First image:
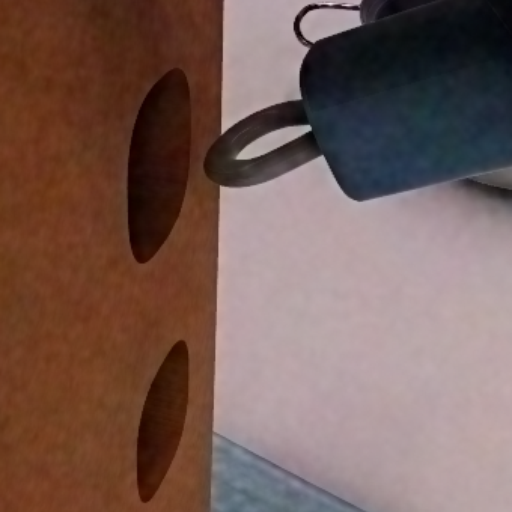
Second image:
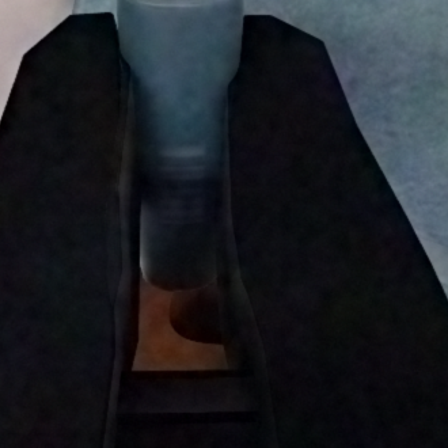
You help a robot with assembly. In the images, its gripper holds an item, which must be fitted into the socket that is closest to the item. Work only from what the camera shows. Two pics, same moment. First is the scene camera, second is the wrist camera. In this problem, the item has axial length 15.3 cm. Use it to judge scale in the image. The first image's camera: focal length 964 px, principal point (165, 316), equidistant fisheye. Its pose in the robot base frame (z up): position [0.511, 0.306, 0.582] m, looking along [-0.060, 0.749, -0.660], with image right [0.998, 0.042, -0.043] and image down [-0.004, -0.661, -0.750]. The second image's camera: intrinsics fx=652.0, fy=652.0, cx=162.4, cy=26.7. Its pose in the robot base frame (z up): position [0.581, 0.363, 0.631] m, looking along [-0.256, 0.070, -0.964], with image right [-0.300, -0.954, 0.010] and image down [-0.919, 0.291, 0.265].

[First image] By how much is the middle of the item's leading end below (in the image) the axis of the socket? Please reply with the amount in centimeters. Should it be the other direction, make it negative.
-0.12

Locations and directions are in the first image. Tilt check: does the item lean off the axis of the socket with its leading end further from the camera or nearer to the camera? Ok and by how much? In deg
Further, 14 deg

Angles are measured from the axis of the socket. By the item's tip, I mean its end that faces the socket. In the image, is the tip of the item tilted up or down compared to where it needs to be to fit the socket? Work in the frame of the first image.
down

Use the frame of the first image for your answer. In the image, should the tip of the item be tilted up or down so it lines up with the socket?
up

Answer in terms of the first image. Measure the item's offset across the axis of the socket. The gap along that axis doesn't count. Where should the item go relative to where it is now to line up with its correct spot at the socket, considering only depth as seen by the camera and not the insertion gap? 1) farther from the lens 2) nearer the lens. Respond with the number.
2

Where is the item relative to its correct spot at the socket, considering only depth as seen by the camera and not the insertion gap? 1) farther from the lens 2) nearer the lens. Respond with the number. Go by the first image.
1

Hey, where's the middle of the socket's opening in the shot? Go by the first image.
(161, 165)

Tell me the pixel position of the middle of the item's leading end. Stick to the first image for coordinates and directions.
(208, 158)

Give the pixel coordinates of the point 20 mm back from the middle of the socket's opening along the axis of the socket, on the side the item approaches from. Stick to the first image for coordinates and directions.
(391, 204)

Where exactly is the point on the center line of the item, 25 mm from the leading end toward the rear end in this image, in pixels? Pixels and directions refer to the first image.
(468, 87)

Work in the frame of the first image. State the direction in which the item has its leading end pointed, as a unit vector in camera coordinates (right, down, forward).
[-0.83, 0.17, 0.52]

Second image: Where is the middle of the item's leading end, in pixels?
(180, 288)

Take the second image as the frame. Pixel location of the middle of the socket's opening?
(215, 309)

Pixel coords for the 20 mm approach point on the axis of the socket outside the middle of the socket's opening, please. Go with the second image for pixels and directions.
(218, 205)

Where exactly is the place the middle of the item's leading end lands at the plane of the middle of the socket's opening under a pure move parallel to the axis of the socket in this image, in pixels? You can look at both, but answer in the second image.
(180, 299)

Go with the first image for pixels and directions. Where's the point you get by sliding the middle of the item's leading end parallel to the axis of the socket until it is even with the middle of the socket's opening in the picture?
(184, 154)

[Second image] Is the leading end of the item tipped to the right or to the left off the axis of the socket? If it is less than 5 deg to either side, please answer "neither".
neither
